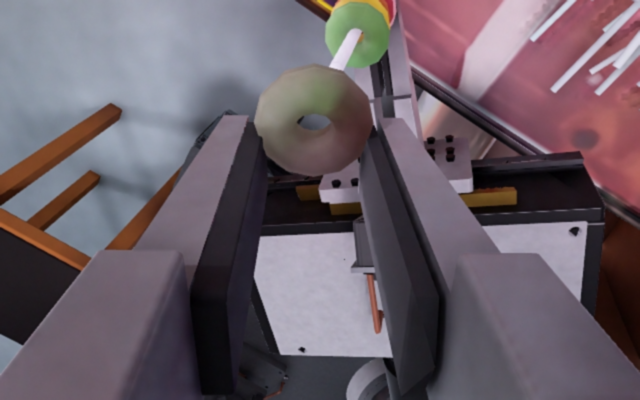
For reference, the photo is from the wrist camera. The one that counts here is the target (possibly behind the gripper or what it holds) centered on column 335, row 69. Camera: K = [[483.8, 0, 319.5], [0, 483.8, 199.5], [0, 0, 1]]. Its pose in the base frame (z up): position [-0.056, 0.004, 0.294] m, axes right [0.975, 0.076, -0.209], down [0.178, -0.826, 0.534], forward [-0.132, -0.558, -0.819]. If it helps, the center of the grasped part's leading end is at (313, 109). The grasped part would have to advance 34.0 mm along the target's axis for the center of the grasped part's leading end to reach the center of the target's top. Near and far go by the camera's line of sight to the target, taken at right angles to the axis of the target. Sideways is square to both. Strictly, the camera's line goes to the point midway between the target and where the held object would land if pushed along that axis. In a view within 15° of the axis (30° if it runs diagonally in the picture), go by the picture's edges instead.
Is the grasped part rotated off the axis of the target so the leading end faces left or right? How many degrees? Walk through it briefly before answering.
Leading end at (313, 109)
10 mm back along its center line: (314, 145)
If it were straight, that would be at (298, 135)
The difference has a component of 18.5 px right
At about 6.93 px/mm, that's 18.5 / 6.93 = 2.7 mm
Its back end leans asin(2.7 / 10) = 16° that way, so its leading end points left
Answer: left, 16°

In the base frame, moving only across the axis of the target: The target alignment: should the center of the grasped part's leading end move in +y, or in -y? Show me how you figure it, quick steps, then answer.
Move right ≈ -0.3 mm, along [0.91, -0.41, 0.00]
Move away from the camera ≈ 5.2 mm, along [-0.41, -0.91, 0.00]
y: -0.3 × -0.41 + 5.2 × -0.91 = -4.6 mm
Answer: -y

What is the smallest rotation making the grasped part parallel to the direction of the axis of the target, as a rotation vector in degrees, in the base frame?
[-8, -13, 0]

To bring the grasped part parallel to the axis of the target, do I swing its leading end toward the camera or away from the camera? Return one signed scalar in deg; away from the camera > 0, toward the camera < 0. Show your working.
Leading end at (313, 109)
10 mm back along its center line: (314, 145)
If it were straight, that would be at (298, 135)
The difference has a component of 1.7 px away from the camera
At about 6.05 px/mm, that's 1.7 / 6.05 = 0.3 mm
Its back end leans asin(0.3 / 10) = 2° that way, so its leading end points toward the camera
Answer: 2

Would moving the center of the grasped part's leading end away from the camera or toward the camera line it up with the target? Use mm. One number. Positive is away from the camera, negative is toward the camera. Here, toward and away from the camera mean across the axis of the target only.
5.2

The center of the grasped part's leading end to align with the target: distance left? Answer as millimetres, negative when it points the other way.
0.3

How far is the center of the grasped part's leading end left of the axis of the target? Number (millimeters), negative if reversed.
-0.3

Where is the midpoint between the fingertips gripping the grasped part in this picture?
(312, 155)

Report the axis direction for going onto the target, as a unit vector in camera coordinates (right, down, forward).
[0.21, -0.53, 0.82]

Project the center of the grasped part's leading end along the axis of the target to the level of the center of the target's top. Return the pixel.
(347, 50)

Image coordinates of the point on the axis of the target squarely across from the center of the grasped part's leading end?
(298, 133)

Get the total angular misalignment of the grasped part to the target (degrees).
16°
